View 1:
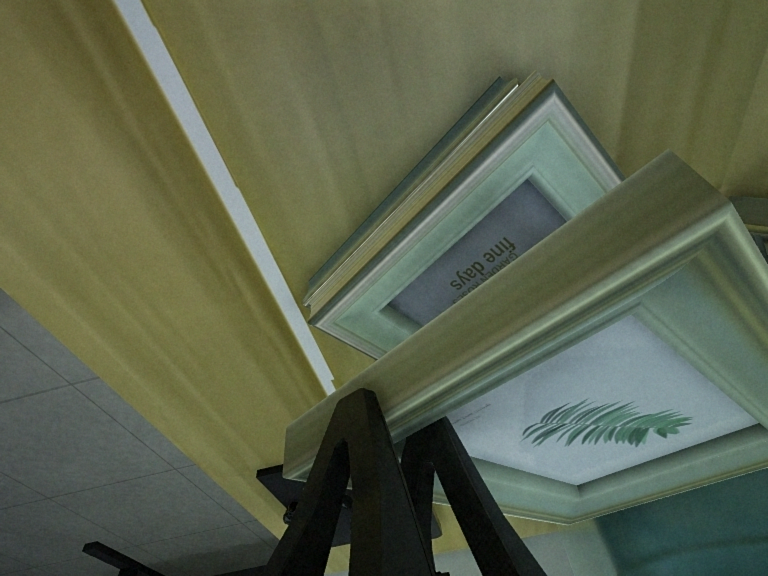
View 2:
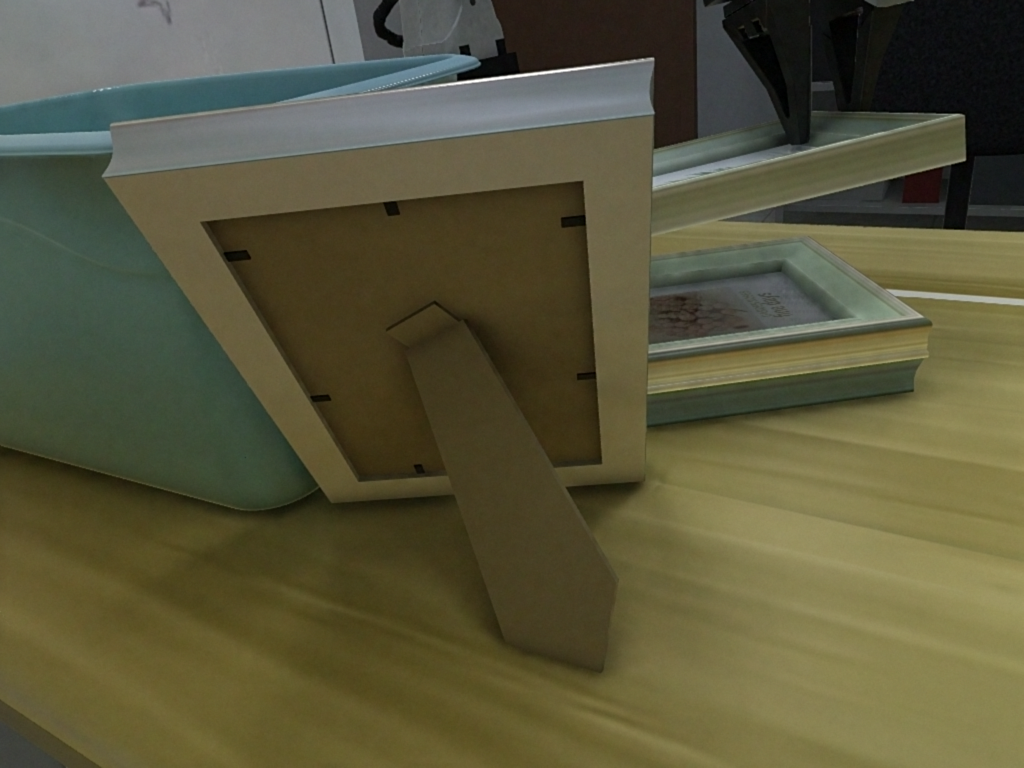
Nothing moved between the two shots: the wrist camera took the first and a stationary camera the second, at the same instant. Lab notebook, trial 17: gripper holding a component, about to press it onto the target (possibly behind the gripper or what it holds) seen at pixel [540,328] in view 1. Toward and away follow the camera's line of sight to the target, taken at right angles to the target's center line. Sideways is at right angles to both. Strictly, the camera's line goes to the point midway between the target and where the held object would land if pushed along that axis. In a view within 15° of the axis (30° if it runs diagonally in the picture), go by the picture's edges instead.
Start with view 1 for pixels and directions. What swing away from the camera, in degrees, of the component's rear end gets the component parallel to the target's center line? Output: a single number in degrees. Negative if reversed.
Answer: -7
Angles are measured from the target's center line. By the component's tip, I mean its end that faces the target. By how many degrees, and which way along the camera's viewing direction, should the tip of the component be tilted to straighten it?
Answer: 7° away from the camera
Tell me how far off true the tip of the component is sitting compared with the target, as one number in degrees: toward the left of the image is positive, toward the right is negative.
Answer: -5°
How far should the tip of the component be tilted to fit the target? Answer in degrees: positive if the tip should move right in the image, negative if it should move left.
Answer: -5°
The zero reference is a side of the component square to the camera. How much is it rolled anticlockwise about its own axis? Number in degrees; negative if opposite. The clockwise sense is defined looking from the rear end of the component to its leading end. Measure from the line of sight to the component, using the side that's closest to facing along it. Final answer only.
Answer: 20
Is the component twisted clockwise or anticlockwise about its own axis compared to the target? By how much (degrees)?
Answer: 2° anticlockwise
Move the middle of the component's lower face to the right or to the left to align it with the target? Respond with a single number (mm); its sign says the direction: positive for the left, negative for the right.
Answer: -1.6
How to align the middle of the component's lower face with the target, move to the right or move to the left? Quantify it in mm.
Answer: 1.6 mm right
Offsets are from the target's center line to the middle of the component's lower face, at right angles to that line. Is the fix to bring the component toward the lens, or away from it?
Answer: Away from the lens, 5.8 mm.
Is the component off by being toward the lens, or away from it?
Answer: Toward the lens, 5.8 mm.
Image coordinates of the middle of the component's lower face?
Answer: (581, 409)
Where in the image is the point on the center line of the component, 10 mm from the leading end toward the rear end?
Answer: (592, 432)
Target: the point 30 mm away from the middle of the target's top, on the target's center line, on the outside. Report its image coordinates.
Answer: (565, 374)
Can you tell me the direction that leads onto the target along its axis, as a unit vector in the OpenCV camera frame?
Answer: [-0.09, -0.62, 0.78]
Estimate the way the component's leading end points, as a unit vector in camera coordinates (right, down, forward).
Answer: [-0.09, -0.73, 0.68]
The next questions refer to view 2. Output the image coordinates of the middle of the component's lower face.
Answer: (694, 195)
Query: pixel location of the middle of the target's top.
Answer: (684, 292)
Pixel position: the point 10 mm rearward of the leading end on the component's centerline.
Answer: (691, 176)
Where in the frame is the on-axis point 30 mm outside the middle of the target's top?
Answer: (683, 238)
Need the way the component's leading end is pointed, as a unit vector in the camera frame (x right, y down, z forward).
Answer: [0.22, 0.91, 0.34]
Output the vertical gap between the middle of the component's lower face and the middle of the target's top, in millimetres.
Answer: 51.7
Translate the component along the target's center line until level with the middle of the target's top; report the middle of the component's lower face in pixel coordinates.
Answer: (695, 291)
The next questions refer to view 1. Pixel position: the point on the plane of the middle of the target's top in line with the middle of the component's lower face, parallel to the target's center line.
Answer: (533, 323)
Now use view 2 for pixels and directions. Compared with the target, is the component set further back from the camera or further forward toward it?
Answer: Further back
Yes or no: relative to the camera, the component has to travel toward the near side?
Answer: Yes
